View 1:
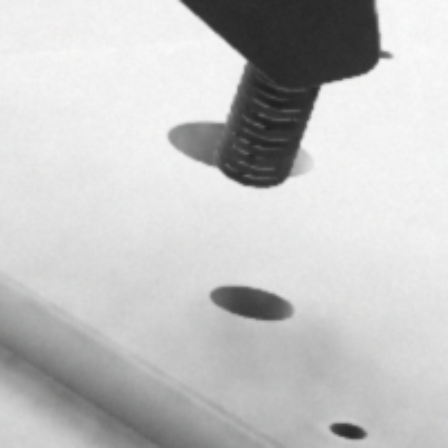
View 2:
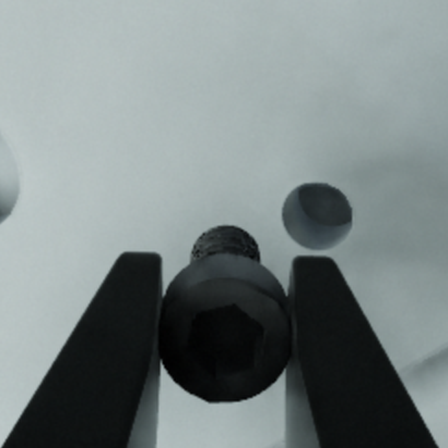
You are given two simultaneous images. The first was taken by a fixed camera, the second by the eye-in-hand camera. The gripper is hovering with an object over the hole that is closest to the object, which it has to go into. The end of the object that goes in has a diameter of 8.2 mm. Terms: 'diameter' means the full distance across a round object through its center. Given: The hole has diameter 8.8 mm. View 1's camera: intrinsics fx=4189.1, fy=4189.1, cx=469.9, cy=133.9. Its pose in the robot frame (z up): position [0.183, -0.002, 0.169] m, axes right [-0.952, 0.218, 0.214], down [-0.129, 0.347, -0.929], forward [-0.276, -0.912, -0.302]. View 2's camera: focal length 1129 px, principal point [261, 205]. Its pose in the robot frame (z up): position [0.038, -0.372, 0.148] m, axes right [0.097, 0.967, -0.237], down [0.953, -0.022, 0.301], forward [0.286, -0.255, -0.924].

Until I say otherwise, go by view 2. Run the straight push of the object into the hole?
No. Swing the object's tail end 15° to the left and 4° toward the bottom of the picture, pivoting on its leading end. Move the object 8.8 mm to the right and 1.9 mm toward the top of the picture. Then push it straight in.
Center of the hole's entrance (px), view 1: [252, 302]
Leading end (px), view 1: [251, 166]
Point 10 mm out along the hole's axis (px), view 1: [271, 214]
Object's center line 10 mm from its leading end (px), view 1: [277, 91]
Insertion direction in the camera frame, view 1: [-0.21, 0.93, 0.30]
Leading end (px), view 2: [225, 257]
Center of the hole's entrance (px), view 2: [317, 216]
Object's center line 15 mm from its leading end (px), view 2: [225, 297]
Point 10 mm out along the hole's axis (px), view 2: [301, 243]
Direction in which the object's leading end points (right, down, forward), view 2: [-0.03, -0.24, 0.97]
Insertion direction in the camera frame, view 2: [0.24, -0.30, 0.92]
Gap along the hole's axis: 11.8 mm
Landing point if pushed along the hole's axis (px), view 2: [249, 225]
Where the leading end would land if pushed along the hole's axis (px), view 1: [229, 268]
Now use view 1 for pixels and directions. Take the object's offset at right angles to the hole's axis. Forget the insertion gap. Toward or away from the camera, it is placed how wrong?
Too far away from the camera
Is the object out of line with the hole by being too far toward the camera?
No
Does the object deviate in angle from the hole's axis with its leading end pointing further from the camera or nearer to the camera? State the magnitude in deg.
Further, 15°
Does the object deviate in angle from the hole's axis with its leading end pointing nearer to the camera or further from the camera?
Further
